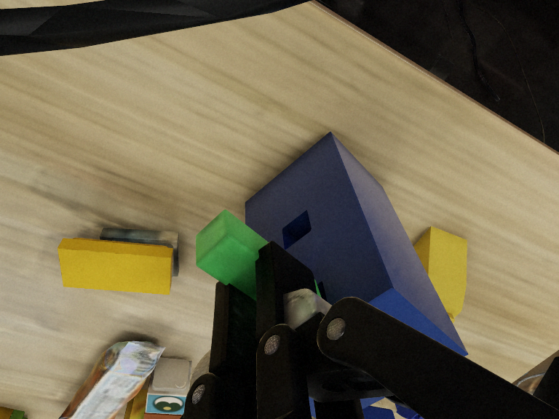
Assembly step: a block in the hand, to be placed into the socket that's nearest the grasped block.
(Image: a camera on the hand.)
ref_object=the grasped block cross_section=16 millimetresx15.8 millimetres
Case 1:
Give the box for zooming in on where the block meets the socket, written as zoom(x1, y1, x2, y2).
zoom(180, 230, 350, 400)
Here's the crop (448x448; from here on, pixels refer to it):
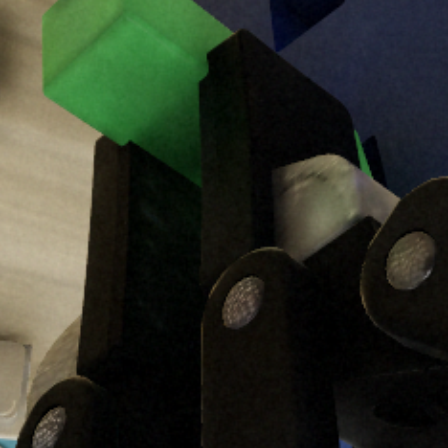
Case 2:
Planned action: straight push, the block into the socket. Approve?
Not yet. Twist the block 5° clockwise, as seen from its rear end. Then slide it straight in.
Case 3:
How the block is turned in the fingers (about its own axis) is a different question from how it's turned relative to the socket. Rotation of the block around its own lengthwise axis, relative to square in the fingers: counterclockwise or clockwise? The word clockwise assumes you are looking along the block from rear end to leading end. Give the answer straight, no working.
Counterclockwise
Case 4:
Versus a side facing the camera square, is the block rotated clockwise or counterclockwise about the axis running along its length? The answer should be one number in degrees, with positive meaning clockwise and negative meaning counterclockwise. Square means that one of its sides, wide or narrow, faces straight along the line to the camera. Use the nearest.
+28
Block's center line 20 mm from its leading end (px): (237, 131)
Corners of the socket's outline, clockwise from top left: (292, 189), (375, 133), (394, 219), (303, 278)
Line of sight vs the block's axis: 51°
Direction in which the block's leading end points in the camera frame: [0.67, 0.57, 0.47]
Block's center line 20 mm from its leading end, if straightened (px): (237, 130)
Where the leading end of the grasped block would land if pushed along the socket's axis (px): (341, 205)
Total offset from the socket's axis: 0.4 mm
